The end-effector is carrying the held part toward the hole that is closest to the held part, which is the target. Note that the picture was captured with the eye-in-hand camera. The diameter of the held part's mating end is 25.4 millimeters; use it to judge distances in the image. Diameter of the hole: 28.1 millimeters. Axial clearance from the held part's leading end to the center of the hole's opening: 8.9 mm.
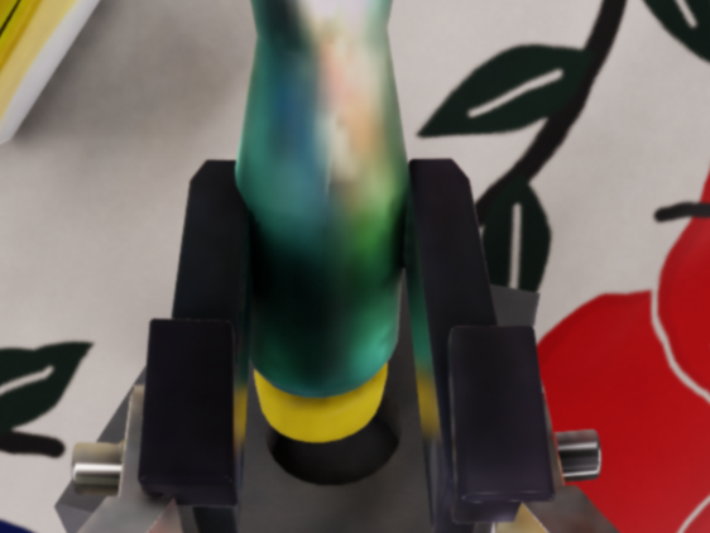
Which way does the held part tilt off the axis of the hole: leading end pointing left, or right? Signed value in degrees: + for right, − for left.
-1

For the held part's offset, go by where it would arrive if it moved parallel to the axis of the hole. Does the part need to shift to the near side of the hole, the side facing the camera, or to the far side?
far

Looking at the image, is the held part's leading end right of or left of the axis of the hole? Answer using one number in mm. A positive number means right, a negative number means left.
-2.1

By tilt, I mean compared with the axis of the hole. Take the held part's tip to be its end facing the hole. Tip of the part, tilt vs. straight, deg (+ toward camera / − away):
9°

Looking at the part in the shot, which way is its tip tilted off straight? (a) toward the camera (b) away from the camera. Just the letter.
a
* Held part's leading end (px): (321, 404)
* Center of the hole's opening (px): (333, 425)
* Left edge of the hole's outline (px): (263, 431)
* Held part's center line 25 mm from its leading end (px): (314, 298)
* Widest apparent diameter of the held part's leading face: 116 px
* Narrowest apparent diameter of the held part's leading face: 81 px
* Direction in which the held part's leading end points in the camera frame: [0.03, 0.84, 0.54]
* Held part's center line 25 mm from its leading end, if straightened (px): (313, 313)
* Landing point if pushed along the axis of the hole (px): (323, 433)
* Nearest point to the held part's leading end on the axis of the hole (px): (331, 396)
